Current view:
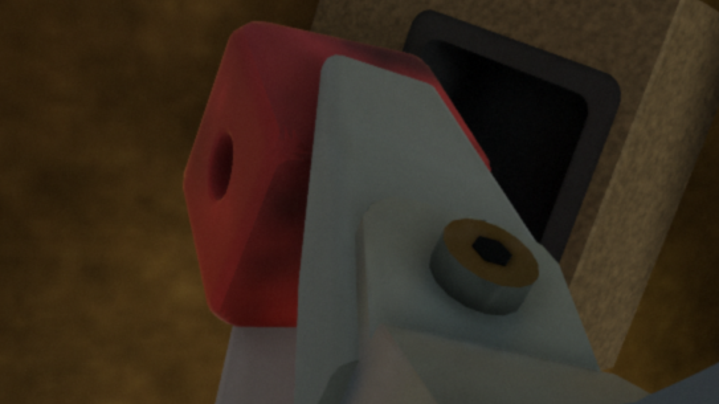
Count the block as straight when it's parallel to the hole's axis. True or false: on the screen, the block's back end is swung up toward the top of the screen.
True
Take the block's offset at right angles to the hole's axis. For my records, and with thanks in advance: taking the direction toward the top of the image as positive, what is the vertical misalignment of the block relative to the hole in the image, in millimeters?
-4.7 mm
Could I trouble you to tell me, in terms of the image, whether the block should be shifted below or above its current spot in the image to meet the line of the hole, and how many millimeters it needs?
Above, 4.7 mm
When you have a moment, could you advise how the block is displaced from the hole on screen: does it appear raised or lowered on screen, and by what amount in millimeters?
Lowered, 4.7 mm
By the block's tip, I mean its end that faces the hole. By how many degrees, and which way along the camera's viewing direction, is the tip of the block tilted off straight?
21° toward the camera
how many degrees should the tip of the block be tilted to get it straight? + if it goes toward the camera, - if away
-21°
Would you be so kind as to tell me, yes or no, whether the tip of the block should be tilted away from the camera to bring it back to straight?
Yes
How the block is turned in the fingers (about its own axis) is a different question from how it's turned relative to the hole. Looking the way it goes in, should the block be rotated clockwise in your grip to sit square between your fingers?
No
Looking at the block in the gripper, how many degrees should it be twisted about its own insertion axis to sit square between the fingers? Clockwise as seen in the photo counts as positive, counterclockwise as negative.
-2°
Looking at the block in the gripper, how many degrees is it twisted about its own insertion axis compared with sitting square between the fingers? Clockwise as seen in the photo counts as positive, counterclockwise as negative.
2°
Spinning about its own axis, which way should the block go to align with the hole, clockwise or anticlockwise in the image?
It should go anticlockwise.
